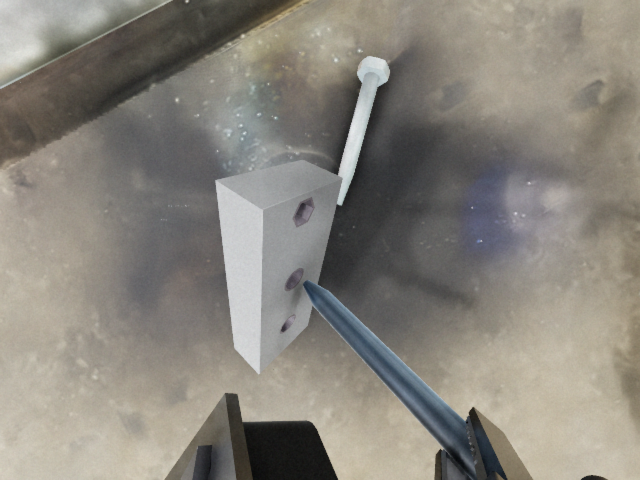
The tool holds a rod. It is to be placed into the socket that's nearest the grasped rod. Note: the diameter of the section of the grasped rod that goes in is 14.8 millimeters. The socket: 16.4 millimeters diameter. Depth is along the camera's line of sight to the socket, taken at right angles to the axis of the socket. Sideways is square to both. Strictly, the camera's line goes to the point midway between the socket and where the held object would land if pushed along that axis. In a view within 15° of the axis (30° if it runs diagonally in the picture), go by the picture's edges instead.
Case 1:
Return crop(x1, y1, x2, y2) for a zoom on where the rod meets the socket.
crop(270, 260, 370, 360)
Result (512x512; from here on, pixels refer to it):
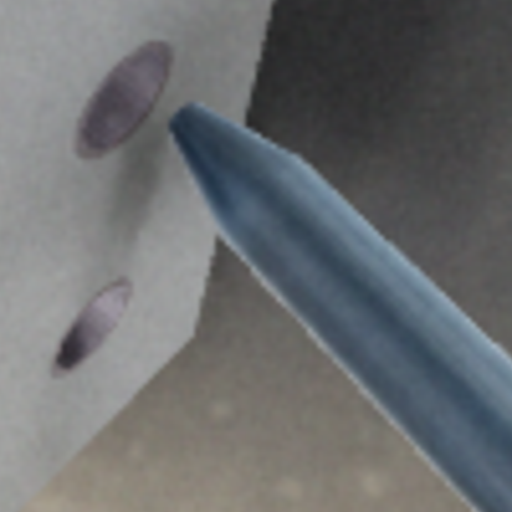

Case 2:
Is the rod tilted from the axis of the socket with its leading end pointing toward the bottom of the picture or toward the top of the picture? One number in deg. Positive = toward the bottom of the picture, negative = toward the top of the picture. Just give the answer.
-7

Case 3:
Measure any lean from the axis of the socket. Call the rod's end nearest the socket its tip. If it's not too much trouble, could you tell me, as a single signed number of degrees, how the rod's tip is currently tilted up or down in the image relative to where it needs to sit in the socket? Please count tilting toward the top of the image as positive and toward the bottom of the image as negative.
+7°

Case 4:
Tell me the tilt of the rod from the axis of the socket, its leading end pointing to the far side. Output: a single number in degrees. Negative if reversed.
15

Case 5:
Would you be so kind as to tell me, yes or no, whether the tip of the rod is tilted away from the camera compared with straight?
Yes

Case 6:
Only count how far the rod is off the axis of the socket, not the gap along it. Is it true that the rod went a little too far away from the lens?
Yes

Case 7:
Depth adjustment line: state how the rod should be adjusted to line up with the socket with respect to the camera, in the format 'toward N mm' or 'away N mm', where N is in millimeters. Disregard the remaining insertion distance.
toward 8.0 mm

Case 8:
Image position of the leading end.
(182, 116)

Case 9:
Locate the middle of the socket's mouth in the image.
(124, 100)

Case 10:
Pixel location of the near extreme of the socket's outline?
(104, 86)

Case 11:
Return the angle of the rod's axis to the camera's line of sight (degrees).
54

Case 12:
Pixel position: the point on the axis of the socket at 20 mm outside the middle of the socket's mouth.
(233, 182)

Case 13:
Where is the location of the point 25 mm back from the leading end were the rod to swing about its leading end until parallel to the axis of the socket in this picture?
(318, 218)

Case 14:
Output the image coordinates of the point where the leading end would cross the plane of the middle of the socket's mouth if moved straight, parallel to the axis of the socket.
(155, 96)
